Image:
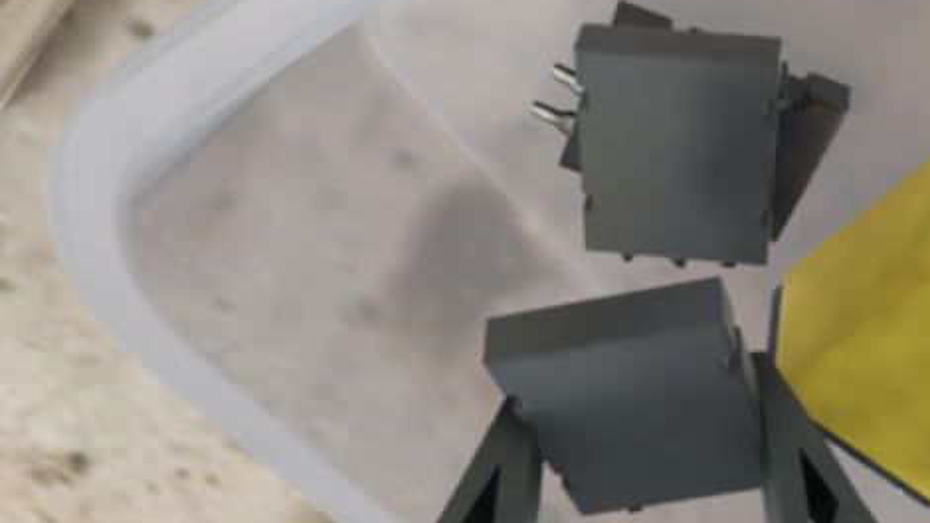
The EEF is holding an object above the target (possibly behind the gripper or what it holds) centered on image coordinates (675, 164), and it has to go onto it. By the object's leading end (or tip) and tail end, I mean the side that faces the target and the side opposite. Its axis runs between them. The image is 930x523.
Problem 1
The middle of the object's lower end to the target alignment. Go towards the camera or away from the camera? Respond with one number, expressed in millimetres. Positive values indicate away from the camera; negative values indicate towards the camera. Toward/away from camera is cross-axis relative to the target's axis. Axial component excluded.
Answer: -5.3
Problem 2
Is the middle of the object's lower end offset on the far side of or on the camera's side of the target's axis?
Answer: far side
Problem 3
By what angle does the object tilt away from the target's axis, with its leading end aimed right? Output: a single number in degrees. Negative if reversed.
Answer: -10
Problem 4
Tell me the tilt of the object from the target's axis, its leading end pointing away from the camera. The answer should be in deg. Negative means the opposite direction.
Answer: -8
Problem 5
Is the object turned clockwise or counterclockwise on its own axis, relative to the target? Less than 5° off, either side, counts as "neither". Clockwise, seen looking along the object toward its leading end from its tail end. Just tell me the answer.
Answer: counterclockwise
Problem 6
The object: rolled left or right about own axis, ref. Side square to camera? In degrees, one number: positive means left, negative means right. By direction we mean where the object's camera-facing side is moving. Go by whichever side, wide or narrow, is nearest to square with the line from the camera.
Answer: 15
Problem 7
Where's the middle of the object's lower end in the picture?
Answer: x=644, y=382
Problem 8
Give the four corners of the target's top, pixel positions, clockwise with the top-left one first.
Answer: x=572, y=47, x=780, y=62, x=767, y=269, x=583, y=253
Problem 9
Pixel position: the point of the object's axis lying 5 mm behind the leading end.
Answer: x=645, y=431
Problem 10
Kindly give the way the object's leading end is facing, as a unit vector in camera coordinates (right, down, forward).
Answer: [-0.04, -0.73, 0.68]
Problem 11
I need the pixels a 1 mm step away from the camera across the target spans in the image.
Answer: 7.9
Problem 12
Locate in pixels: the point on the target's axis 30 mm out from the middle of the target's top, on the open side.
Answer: x=627, y=384
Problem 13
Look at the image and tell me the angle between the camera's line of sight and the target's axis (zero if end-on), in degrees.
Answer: 37
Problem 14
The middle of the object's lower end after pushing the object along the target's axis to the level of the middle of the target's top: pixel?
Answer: x=680, y=207
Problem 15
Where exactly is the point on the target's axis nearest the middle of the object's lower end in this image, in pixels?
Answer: x=637, y=336
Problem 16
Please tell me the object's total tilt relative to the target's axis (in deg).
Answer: 13
